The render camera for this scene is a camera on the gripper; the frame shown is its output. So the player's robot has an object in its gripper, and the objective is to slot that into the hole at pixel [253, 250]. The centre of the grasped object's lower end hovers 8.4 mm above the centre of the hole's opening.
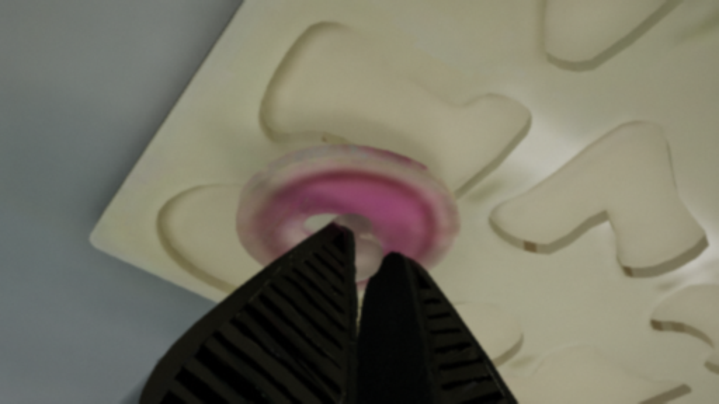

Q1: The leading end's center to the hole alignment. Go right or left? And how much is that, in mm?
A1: Left, 18.8 mm

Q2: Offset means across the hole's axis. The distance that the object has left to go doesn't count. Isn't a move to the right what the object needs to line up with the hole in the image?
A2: No

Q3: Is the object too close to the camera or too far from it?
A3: Too close

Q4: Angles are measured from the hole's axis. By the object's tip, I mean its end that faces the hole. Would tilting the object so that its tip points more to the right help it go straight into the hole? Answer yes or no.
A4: yes

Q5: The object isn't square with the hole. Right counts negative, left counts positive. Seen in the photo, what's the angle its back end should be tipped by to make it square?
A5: 10°
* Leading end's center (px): [348, 221]
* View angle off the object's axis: 50°
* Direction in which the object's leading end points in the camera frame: [-0.09, -0.74, 0.66]
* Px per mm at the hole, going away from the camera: 2.7
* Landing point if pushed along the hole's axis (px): [352, 192]
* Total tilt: 10°
